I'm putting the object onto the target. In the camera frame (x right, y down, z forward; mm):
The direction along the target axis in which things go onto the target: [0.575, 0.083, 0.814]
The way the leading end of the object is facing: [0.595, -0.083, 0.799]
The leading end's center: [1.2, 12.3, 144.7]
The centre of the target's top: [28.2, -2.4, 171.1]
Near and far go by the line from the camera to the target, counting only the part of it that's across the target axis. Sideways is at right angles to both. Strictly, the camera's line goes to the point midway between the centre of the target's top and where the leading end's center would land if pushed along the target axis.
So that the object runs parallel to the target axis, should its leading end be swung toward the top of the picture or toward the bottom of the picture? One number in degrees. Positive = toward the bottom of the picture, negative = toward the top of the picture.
10
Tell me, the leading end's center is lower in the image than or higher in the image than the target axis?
lower
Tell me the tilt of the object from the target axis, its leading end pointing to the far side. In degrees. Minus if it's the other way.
-1
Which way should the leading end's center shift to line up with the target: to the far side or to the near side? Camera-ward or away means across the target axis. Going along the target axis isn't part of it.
near side
